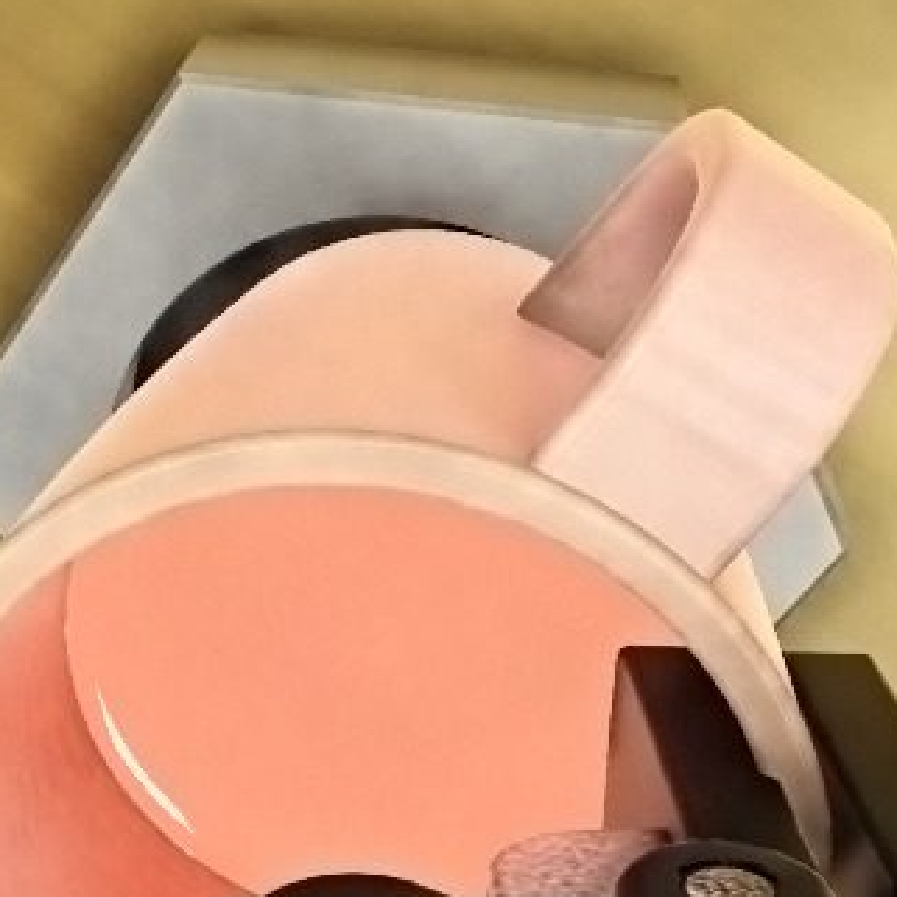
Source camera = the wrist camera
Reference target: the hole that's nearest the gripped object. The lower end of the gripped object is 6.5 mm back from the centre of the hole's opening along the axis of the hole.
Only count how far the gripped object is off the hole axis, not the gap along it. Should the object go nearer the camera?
No

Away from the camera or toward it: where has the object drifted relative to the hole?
Toward it

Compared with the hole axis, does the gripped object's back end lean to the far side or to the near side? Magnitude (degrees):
0°

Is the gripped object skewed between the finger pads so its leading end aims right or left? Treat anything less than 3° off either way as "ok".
Right
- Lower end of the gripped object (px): (427, 474)
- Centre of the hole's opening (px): (387, 495)
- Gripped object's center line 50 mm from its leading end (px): (369, 753)
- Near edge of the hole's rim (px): (448, 223)
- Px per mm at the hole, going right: 10.5
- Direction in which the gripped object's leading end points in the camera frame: [0.14, -0.49, 0.86]
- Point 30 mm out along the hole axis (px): (350, 644)
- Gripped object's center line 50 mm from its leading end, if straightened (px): (367, 755)
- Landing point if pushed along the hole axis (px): (433, 446)
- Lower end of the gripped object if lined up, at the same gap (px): (379, 525)
